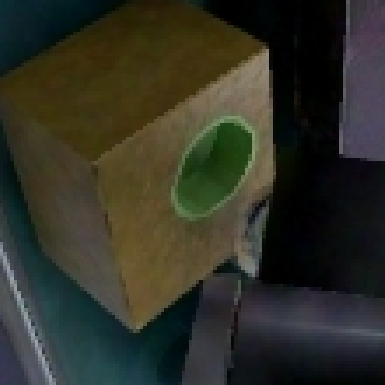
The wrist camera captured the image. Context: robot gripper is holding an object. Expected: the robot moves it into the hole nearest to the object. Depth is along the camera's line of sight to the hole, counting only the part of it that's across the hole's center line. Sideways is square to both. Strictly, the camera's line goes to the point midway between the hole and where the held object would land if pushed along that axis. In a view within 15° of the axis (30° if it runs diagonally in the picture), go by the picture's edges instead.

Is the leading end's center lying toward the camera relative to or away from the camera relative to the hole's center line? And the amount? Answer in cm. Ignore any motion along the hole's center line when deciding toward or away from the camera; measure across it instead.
0.4 cm away
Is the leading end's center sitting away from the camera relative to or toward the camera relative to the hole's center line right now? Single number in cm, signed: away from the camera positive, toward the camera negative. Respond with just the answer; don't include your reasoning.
0.4
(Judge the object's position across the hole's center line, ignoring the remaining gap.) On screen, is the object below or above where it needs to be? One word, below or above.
below
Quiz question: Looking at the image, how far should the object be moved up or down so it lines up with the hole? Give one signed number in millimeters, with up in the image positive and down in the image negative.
+4 mm
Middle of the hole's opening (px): (215, 168)
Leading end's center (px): (250, 214)
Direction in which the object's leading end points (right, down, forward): [-0.78, -0.45, 0.44]
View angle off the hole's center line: 57 deg
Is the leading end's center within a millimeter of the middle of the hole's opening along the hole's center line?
No
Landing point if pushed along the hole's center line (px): (214, 189)
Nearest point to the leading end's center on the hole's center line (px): (252, 193)
